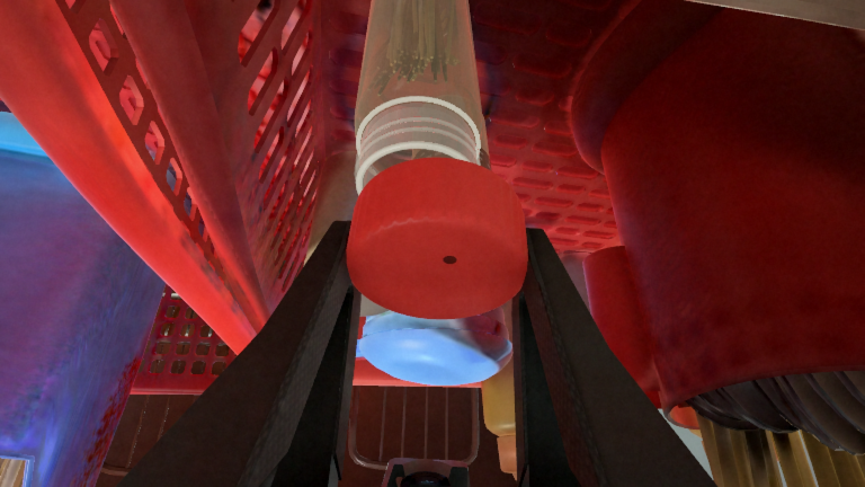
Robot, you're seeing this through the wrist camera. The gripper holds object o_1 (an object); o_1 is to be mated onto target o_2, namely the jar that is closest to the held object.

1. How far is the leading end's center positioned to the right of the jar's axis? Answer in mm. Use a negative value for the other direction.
5
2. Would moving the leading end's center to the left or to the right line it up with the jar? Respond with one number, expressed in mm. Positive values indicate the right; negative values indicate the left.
-5
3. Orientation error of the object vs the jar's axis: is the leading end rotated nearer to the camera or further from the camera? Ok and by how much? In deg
Further, 8 degrees
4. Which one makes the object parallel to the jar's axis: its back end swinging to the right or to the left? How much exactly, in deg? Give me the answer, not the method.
Right, 3 degrees
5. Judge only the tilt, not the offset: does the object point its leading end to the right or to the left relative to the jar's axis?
Right
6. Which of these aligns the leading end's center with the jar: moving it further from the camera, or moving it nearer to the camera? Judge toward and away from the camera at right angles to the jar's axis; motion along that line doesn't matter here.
Further
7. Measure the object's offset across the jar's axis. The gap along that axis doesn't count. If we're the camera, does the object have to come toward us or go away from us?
away from us
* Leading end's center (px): (438, 224)
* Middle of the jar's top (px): (418, 190)
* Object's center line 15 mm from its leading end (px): (436, 272)
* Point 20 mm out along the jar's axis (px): (417, 252)
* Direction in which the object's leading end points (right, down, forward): [0.04, -0.78, 0.63]
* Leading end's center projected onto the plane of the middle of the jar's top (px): (437, 186)
